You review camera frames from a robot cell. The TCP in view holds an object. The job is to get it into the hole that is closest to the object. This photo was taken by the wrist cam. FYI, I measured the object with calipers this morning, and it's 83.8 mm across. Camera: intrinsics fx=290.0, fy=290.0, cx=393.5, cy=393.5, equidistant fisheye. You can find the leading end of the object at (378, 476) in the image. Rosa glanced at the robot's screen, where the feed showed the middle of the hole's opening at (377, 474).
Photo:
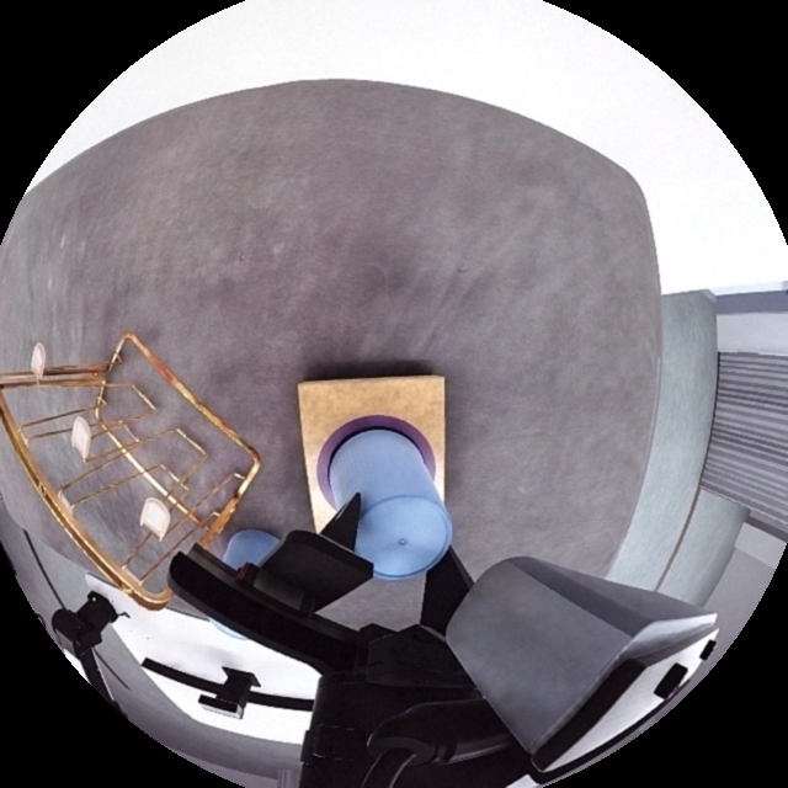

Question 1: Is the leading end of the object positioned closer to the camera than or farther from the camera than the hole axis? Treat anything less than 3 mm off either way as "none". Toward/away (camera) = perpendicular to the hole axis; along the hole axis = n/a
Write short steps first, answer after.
Leading end at (378, 476), hole at (377, 474)
Gap along the axis ≈ 3.9 mm
Pushed straight in, it lands at (377, 474)
Its miss has a component of 1.0 px farther from the camera
Scale that way ≈ 1.03 px/mm
Offset = 1.0 / 1.03 = 1.0 mm
Final answer: none
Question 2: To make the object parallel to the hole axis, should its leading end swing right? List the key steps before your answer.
Leading end at (378, 476)
50 mm back along its center line: (386, 499)
If it were straight, that would be at (383, 503)
The difference has a component of 3.8 px right
At about 1.41 px/mm, that's 3.8 / 1.41 = 2.7 mm
Its back end leans asin(2.7 / 50) = 3° that way, so its leading end points left
Final answer: yes
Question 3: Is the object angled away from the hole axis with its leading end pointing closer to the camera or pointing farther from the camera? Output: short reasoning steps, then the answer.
Leading end at (378, 476)
50 mm back along its center line: (386, 499)
If it were straight, that would be at (383, 503)
The difference has a component of 2.9 px closer to the camera
At about 1.22 px/mm, that's 2.9 / 1.22 = 2.4 mm
Its back end leans asin(2.4 / 50) = 3° that way, so its leading end points farther from the camera
Final answer: farther
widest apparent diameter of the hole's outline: 98 px
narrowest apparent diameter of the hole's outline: 89 px
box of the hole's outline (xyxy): [327, 426, 425, 516]
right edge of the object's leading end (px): (424, 466)
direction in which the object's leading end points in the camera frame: [-0.17, -0.06, 0.98]
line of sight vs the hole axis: 23 deg
